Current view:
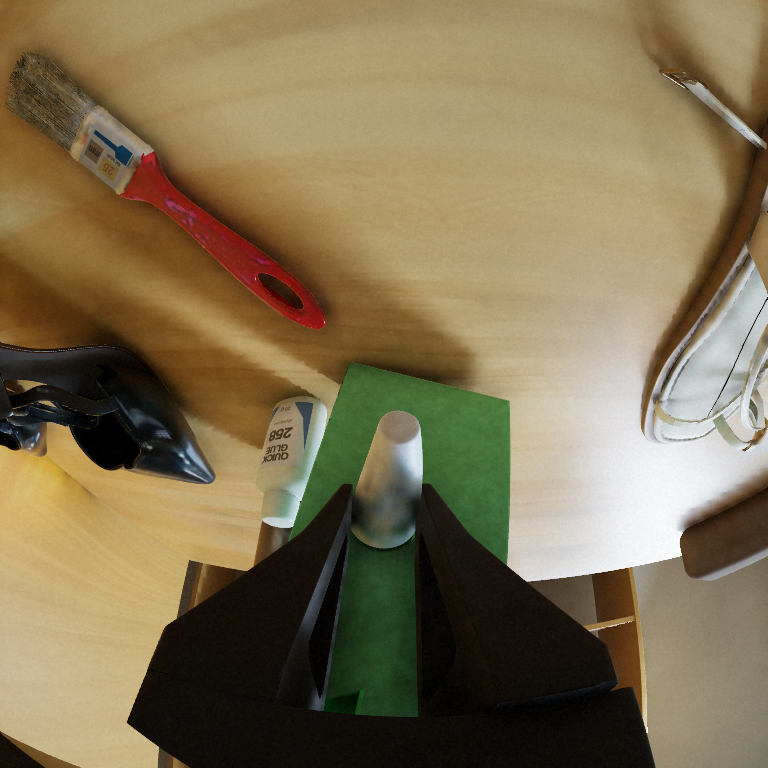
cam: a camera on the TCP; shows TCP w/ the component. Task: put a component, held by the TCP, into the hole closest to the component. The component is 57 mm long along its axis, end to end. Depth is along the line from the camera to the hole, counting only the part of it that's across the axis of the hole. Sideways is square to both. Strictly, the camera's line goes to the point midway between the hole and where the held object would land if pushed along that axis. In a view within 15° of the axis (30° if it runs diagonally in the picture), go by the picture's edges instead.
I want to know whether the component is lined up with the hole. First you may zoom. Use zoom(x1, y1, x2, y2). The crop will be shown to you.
zoom(240, 350, 500, 610)
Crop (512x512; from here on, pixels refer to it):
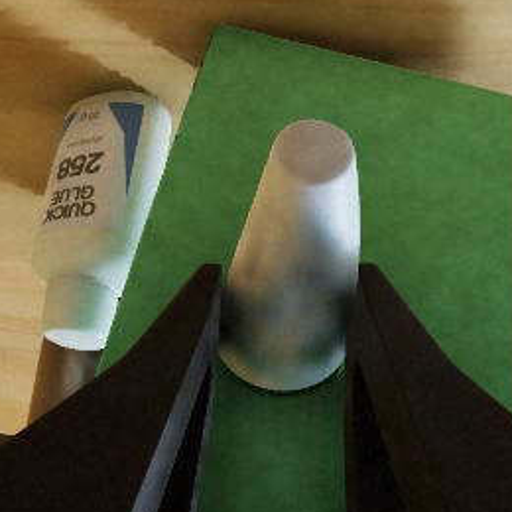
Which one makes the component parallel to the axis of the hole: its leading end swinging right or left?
Left
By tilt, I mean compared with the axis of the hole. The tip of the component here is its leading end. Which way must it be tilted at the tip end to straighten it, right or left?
left
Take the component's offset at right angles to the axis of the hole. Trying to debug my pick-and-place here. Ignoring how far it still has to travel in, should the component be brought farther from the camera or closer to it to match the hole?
Farther
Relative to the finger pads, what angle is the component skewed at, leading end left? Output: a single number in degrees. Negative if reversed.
1.0
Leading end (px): (281, 331)
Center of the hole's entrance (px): (279, 326)
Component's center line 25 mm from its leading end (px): (292, 271)
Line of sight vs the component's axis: 20.5 degrees
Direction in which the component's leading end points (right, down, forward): [-0.07, 0.65, 0.76]
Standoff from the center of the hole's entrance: 9.7 mm
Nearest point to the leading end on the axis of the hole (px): (287, 307)
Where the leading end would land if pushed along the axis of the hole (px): (274, 349)
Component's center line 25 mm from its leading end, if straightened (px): (305, 273)
